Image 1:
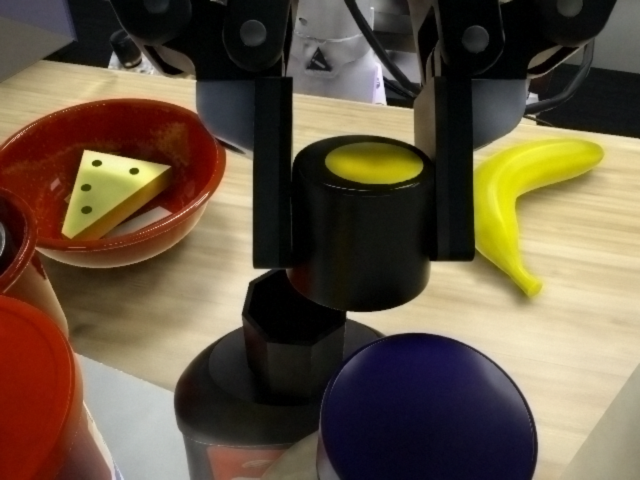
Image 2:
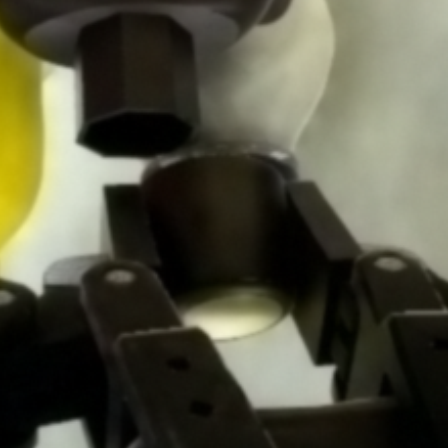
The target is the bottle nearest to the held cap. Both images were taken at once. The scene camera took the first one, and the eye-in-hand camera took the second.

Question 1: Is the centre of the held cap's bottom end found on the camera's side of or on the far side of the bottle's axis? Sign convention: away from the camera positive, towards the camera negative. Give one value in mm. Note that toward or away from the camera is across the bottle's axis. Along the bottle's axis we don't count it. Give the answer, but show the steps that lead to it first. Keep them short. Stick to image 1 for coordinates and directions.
Image 1: leading end at [357, 267], bottle at [296, 302]
Image 2: leading end at [208, 199], bottle at [137, 135]
Let g be the gap along the axis, d the offset away from image 1's camera, and s the offset to the right in image 1
s ≈ 14.0 mm
In image 1 it looks 7.3 mm out along the axis: 0.63 g + 0.78 d - 0.06 s = 7.3
In image 2 it looks 13.9 mm out along the axis: 0.91 g - 0.41 d + 0.07 s = 13.9
Solving: g = 13.9 mm, d = -0.8 mm
Answer: -0.8

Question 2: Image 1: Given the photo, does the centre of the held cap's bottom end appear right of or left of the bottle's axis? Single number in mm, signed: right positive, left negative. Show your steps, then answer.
Leading end at [357, 267], bottle at [296, 302]
Gap along the axis ≈ 13.9 mm
Pushed straight on, it lands at [354, 306]
Its miss has a component of 58.3 px right
Scale that way ≈ 4.17 px/mm
Offset = 58.3 / 4.17 = 14.0 mm
Answer: 14.0

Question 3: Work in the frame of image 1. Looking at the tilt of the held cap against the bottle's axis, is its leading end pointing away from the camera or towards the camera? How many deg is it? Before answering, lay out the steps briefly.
If it were straight, the held cap would be seen about 42° from end-on
It's seen about 55° from end-on
Its rear end leans 55 - 42 = 13° away from the camera, so its leading end points towards the camera
Answer: Towards, 13°
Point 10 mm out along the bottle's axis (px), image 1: [295, 274]
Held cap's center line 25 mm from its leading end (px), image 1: [363, 165]
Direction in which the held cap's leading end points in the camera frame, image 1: [-0.01, 0.85, 0.53]
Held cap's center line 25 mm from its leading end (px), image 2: [221, 309]
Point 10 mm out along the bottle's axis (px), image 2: [140, 180]
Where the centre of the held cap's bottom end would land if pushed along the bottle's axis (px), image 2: [203, 137]
